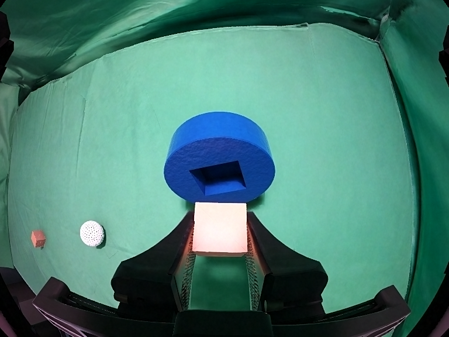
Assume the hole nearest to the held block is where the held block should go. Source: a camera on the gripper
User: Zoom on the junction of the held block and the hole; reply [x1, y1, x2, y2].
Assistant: [120, 100, 300, 280]
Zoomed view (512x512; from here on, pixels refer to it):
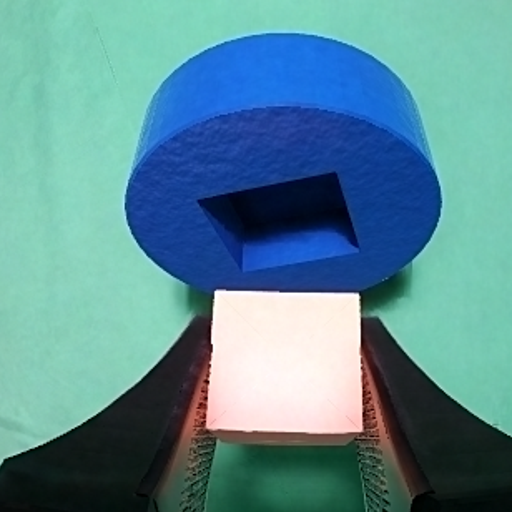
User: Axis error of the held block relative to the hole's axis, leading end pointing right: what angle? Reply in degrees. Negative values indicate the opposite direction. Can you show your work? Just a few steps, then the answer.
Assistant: Leading end at [286, 314]
20 mm back along its center line: [284, 397]
If it were straight, that would be at [288, 394]
The difference has a component of 3.5 px left
At about 4.55 px/mm, that's 3.5 / 4.55 = 0.8 mm
Its tail end leans asin(0.8 / 20) = 2° that way, so its leading end points right
So: 2
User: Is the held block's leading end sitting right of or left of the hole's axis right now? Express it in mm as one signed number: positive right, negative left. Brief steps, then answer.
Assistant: Leading end at [286, 314], hole at [283, 227]
Gap along the axis ≈ 28.2 mm
Pushed straight in, it lands at [284, 220]
Its miss has a component of 1.4 px right
Scale that way ≈ 3.73 px/mm
Offset = 1.4 / 3.73 = 0.4 mm
So: 0.4
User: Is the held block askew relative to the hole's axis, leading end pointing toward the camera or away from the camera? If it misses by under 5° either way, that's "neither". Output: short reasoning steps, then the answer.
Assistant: If it were straight, the held block would be seen about 62° from end-on
It's seen about 71° from end-on
Its tail end leans 71 - 62 = 9° away from the camera, so its leading end points toward the camera
So: toward
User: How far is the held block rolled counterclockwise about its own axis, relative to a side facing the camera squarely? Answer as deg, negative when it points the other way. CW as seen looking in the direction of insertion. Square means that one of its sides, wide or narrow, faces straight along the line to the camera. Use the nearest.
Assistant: 0
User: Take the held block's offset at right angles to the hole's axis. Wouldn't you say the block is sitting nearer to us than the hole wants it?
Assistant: Yes
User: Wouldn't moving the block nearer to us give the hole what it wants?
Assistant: No
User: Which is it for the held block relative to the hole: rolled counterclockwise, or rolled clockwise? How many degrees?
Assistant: clockwise, 16°
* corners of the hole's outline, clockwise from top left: [196, 199], [336, 171], [360, 251], [242, 272]
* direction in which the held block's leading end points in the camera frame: [0.01, -0.85, 0.52]
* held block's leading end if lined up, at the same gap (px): [285, 320]
